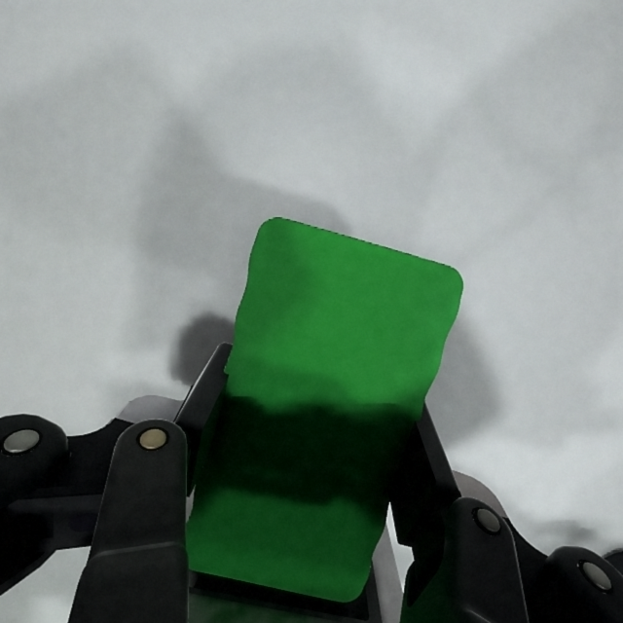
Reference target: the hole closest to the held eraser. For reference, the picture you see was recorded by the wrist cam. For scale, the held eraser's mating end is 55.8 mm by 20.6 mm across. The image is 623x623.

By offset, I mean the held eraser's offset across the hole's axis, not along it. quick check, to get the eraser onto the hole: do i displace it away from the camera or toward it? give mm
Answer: away from the camera, 3 mm

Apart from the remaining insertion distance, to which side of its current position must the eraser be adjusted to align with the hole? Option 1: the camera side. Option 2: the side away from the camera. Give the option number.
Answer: 2

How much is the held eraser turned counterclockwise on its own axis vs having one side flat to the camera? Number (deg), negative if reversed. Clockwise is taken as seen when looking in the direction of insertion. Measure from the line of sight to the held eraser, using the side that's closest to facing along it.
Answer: 9

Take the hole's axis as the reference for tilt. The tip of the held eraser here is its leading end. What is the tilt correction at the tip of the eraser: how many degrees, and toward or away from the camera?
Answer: 9° away from the camera

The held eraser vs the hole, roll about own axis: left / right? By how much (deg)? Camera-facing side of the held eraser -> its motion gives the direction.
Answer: 0°

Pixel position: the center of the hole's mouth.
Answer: [282, 566]

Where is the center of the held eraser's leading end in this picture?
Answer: [270, 559]

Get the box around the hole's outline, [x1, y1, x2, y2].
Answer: [185, 522, 369, 618]

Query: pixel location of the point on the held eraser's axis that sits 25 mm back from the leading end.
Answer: [291, 489]

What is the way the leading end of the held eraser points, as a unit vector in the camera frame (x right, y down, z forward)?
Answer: [-0.27, 0.96, 0.12]

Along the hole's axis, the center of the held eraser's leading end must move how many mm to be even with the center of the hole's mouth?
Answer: 5 mm

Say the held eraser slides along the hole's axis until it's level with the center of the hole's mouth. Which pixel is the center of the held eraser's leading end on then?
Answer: [267, 570]
